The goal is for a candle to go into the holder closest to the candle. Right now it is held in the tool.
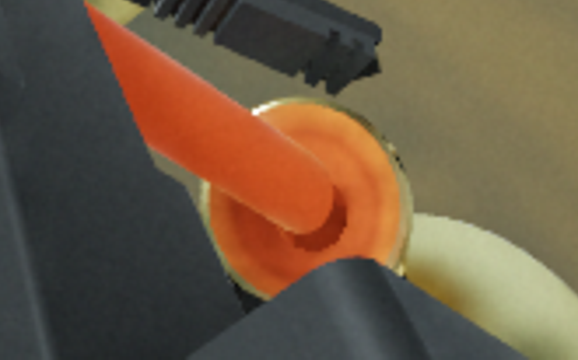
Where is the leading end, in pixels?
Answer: (301, 191)

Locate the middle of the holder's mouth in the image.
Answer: (297, 193)

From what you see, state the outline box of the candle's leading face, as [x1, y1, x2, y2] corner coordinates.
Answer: [267, 150, 337, 235]

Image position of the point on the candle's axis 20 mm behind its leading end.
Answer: (225, 143)

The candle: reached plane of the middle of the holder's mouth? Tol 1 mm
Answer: No

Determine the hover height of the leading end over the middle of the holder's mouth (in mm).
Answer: 11 mm

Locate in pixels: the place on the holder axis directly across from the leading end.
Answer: (270, 155)

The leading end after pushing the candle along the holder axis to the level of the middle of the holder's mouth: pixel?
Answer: (328, 230)

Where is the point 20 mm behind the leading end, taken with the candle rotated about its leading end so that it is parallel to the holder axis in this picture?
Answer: (246, 112)

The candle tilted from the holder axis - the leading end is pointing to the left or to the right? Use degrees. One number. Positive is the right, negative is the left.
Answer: 15

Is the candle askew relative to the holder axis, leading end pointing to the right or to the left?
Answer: Right

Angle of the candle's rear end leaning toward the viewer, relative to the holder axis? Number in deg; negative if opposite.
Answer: 4

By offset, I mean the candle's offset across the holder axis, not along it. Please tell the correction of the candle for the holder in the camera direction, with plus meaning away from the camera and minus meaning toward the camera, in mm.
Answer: +7 mm

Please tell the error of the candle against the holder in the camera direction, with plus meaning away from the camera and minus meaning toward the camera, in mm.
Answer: -7 mm

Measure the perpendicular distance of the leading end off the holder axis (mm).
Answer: 7 mm
